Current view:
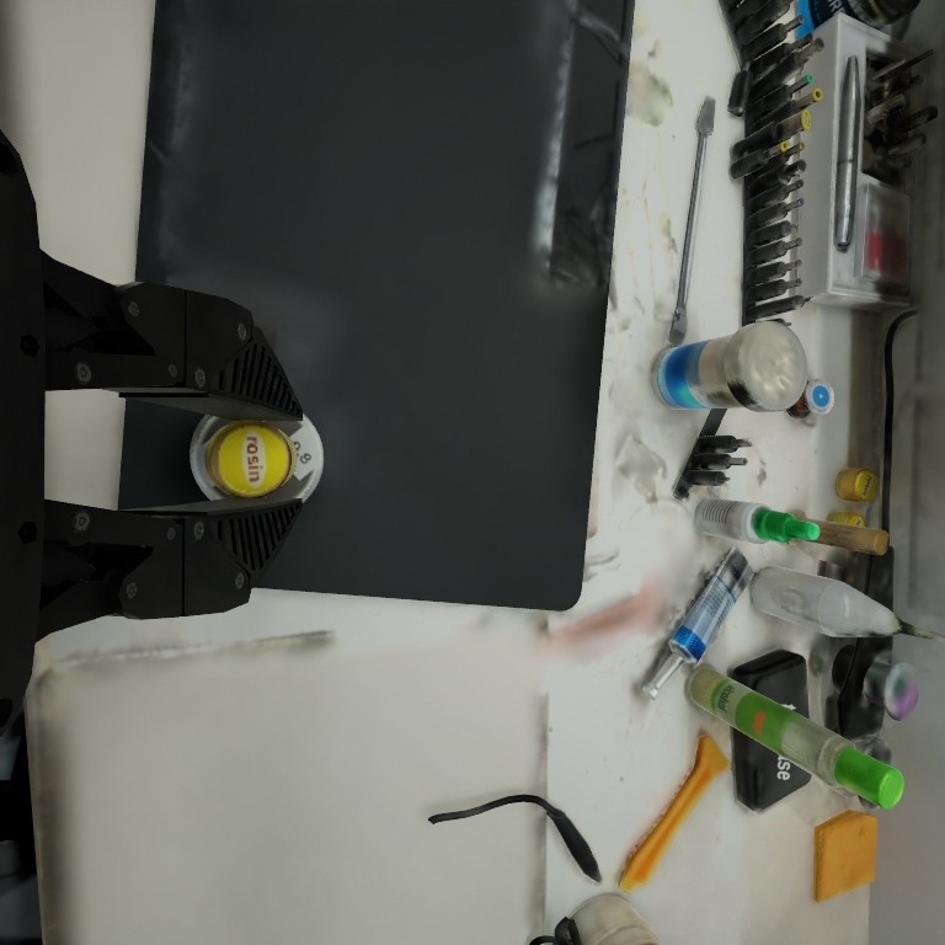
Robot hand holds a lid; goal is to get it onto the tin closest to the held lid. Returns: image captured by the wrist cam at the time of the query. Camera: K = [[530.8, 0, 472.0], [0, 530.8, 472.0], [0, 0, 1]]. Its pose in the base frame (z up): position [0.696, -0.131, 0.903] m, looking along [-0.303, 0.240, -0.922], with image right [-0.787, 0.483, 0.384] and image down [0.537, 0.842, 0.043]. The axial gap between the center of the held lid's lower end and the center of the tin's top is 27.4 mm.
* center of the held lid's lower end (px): (246, 459)
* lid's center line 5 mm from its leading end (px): (251, 459)
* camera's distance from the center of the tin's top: 25.2 cm
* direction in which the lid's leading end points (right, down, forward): [-0.64, -0.01, 0.77]
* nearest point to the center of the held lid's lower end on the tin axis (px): (264, 459)
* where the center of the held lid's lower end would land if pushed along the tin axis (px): (247, 458)
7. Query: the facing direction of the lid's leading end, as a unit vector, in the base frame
[0.27, -0.14, -0.95]
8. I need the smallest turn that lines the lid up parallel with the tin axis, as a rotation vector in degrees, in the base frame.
[8, 15, 0]
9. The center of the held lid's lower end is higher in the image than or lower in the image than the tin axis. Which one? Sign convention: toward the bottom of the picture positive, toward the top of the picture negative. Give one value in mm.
-0.3
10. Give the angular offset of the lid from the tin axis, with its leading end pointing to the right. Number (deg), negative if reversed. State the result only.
-17
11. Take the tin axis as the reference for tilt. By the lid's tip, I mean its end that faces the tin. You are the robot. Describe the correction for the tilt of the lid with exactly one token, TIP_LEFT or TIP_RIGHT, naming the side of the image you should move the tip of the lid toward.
TIP_RIGHT
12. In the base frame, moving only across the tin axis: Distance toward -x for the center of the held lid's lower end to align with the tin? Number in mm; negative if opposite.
5.1
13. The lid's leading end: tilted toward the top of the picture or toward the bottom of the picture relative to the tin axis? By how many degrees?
down, 1°
